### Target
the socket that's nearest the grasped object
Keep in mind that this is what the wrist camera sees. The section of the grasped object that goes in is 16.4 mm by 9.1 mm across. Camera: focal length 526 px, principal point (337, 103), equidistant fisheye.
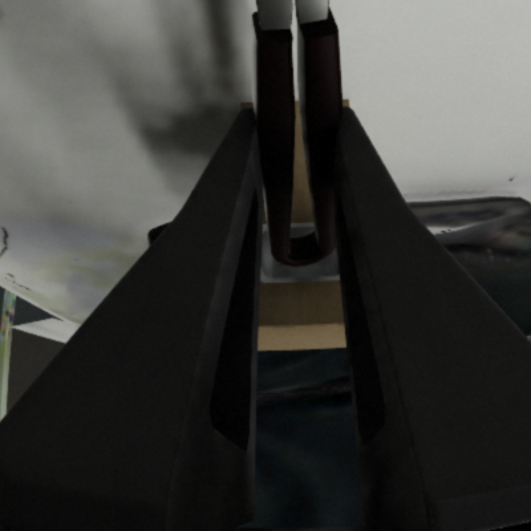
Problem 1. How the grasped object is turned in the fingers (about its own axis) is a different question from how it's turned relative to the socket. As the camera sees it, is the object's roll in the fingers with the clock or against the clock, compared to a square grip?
against the clock

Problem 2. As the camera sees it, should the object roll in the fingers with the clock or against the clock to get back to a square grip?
with the clock

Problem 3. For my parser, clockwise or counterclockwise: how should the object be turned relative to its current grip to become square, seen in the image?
clockwise

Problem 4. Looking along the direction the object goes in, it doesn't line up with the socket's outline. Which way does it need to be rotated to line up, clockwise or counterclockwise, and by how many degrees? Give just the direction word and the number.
clockwise 8.8

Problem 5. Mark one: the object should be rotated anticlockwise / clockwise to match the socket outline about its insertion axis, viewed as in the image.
clockwise

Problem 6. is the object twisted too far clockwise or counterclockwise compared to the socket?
counterclockwise

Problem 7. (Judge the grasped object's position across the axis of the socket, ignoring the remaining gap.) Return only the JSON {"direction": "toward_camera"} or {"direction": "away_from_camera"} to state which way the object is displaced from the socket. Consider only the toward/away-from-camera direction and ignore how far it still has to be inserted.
{"direction": "toward_camera"}

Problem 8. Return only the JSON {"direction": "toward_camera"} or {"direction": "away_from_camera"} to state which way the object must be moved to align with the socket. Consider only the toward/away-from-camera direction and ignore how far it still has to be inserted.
{"direction": "away_from_camera"}

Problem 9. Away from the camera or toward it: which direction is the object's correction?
Away from the camera.

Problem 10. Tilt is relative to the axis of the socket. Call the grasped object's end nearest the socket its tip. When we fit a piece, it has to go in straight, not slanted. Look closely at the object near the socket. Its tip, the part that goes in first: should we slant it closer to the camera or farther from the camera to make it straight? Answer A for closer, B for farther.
B

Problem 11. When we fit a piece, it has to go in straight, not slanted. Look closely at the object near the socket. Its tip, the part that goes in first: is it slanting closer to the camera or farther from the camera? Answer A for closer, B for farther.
A

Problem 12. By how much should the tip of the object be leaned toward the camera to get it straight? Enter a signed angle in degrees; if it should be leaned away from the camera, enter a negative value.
-10.4°
